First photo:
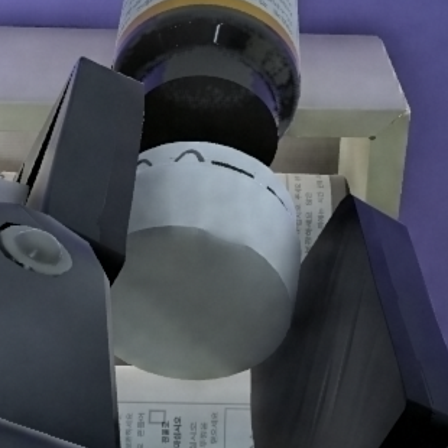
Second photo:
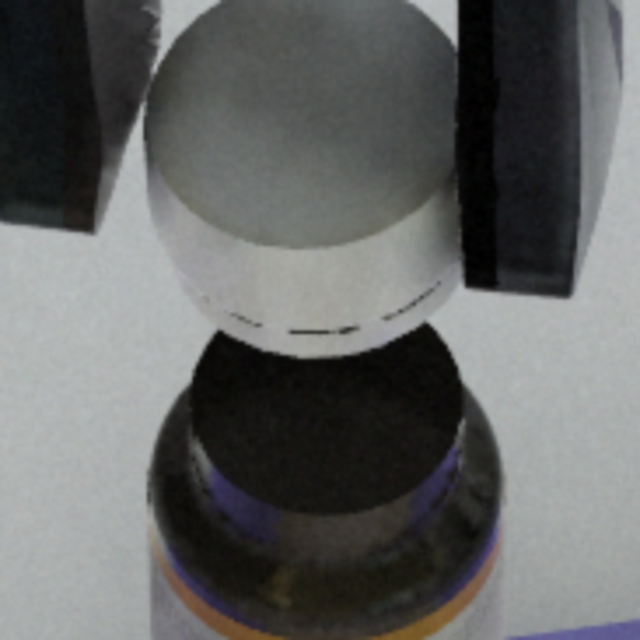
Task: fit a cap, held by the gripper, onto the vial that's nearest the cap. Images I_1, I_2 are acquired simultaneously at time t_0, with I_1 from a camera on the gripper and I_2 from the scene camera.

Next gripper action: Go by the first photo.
Swing the cap's tail end 4° right, pivoting on its leading end. Move the cap 2.3 mm farther from the camera. Then slide it straight on.
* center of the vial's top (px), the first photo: (202, 138)
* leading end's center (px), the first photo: (200, 217)
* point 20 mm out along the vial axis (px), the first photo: (194, 252)
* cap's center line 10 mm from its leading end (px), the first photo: (188, 283)
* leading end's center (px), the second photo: (322, 223)
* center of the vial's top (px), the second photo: (326, 398)
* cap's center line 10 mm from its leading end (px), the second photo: (312, 139)
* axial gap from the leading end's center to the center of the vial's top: 17.1 mm
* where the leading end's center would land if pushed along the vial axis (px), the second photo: (323, 369)
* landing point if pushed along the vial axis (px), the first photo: (206, 123)
